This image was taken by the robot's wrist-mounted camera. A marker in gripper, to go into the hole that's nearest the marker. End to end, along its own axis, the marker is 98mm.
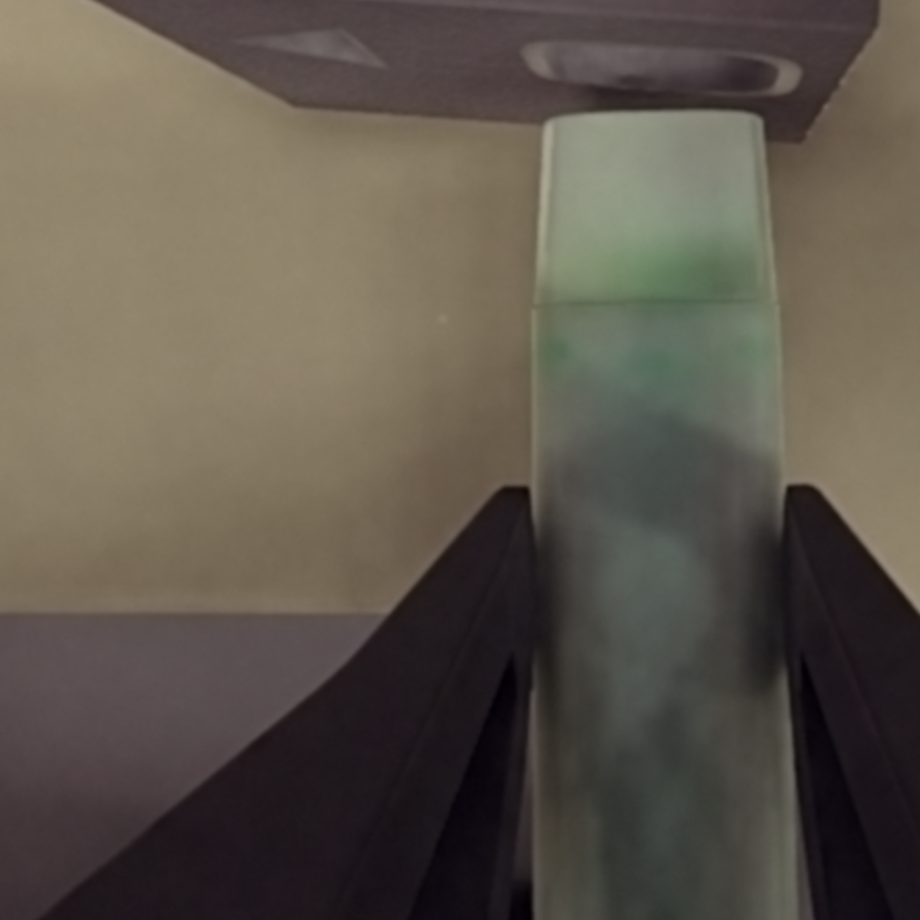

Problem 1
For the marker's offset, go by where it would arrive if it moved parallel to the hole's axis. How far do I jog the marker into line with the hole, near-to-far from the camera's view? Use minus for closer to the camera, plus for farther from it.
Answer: +2.2 mm
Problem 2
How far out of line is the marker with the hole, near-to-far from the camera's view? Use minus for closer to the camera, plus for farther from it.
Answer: -2.2 mm
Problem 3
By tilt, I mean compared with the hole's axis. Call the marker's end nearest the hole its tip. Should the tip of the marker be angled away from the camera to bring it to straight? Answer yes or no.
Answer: no
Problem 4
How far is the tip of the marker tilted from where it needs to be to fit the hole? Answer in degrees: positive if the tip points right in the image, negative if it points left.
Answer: -5°
